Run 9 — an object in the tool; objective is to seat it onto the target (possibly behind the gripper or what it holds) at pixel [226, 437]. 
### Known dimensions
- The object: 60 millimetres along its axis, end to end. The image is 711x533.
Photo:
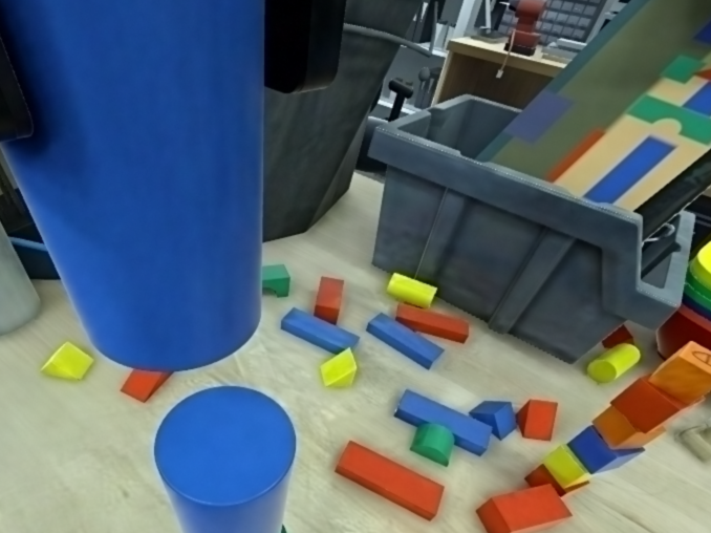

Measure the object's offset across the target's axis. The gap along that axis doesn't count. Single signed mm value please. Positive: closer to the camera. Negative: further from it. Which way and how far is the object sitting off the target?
-11.7

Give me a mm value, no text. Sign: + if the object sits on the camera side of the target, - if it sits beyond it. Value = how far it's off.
-11.7

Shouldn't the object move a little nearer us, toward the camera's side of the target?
Yes

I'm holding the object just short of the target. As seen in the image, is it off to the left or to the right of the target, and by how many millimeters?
To the left, 6.2 mm

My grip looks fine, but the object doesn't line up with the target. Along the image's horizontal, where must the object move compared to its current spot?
To the right of it.
